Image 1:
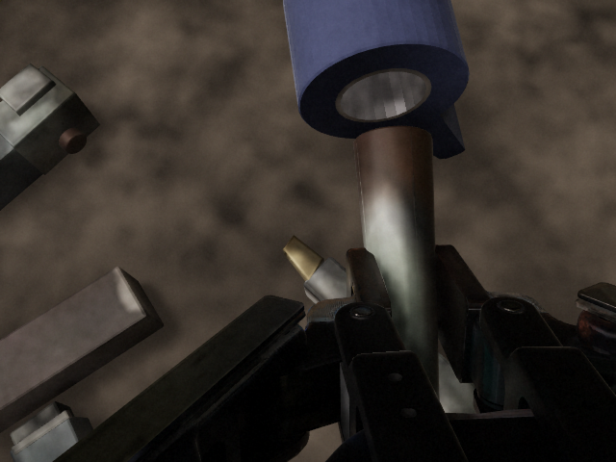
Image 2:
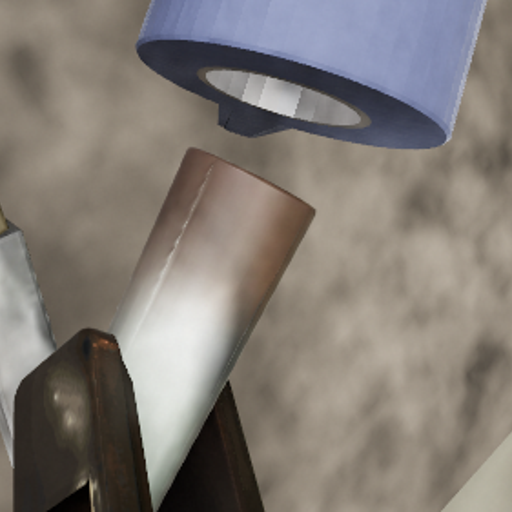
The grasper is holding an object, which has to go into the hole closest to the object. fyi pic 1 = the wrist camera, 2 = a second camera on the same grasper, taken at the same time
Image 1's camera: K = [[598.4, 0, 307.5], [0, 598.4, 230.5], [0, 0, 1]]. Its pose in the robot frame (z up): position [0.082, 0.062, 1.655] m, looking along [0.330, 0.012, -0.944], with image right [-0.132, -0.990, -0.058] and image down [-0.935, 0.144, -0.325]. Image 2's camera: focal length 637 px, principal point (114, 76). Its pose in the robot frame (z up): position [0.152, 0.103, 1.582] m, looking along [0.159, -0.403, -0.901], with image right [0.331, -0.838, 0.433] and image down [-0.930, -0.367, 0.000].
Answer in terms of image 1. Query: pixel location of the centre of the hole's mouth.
(383, 97)

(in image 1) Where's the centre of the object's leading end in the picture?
(392, 140)

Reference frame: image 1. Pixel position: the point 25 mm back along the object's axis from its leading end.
(397, 224)

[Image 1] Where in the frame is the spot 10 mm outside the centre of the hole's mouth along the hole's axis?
(389, 127)

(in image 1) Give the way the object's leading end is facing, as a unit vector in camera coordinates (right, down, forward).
[-0.03, -0.97, 0.23]

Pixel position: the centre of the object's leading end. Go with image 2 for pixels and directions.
(251, 177)

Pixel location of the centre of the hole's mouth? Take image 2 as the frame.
(280, 98)

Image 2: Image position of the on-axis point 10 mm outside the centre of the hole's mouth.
(262, 156)

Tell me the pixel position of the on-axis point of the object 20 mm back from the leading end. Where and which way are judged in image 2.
(196, 290)

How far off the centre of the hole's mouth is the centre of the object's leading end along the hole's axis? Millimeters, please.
13.6 mm

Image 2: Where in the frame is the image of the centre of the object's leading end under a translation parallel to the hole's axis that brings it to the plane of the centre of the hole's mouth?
(275, 99)

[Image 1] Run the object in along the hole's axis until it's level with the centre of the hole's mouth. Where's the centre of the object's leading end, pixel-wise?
(384, 100)

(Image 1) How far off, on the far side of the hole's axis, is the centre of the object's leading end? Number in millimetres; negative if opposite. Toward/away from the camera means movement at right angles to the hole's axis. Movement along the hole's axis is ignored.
1.6

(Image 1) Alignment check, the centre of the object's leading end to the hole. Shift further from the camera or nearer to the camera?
Nearer

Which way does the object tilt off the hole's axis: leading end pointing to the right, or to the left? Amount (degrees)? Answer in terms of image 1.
7.1 deg right

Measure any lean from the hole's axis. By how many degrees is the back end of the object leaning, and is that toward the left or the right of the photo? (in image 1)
7.1°, toward the left.

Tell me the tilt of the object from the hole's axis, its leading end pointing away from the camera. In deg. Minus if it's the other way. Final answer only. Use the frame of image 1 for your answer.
-4.9

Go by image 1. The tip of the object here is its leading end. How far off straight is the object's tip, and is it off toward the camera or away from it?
4.9°, toward the camera
